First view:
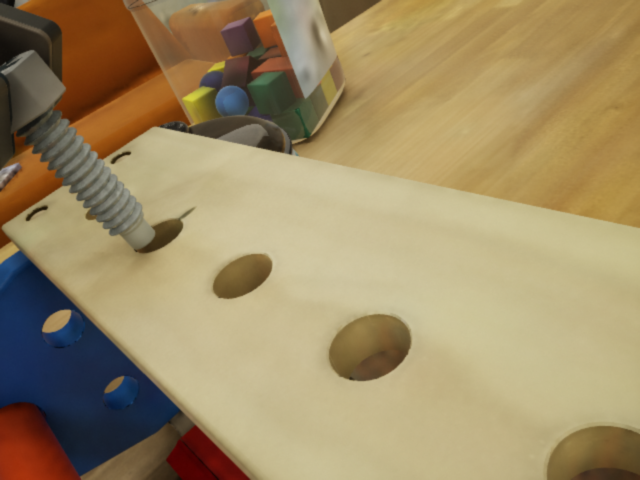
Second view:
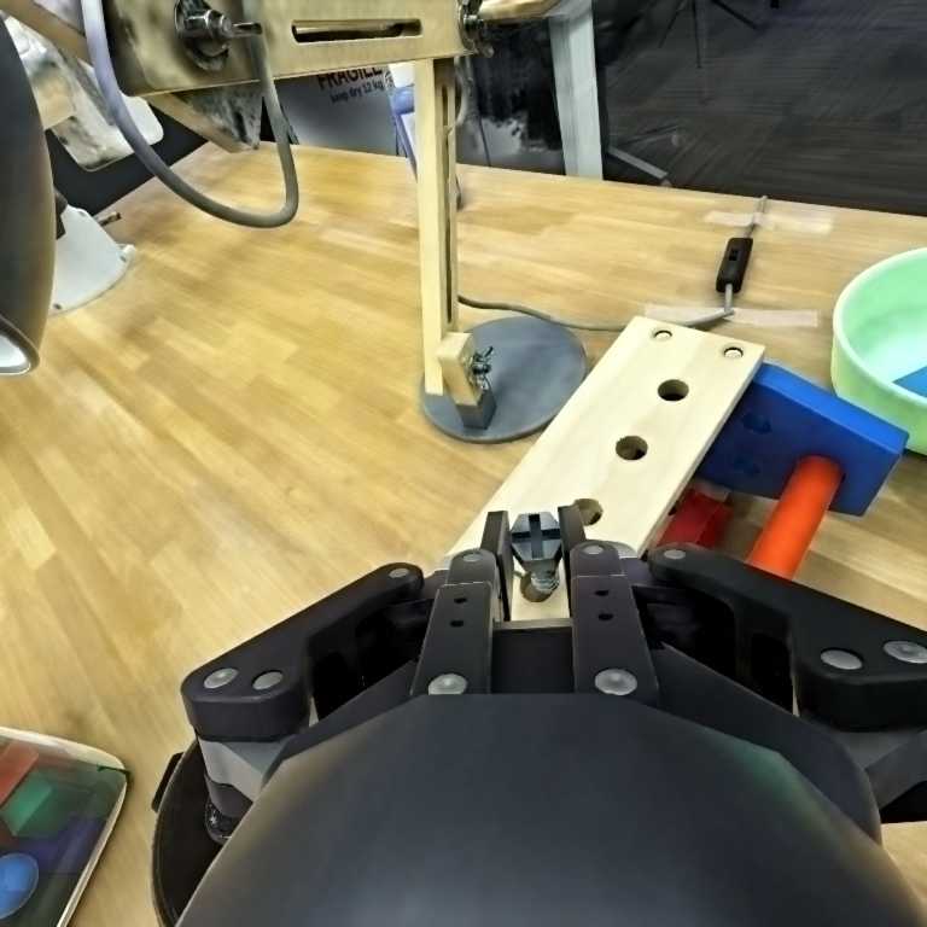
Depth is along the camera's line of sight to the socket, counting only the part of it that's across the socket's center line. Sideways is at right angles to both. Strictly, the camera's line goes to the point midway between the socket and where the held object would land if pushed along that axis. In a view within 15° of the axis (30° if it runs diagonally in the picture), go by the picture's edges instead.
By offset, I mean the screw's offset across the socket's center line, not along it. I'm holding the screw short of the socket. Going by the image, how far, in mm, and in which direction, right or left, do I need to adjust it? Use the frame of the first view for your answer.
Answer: 3.9 mm, right

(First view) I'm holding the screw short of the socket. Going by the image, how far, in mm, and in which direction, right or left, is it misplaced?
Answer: 3.9 mm, left

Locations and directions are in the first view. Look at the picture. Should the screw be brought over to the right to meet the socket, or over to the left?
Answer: right

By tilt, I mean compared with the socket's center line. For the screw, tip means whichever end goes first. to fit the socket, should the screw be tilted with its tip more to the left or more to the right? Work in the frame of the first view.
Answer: left

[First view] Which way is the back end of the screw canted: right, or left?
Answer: It's canted left.

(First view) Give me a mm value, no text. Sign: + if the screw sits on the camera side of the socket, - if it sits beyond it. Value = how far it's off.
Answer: 2.6
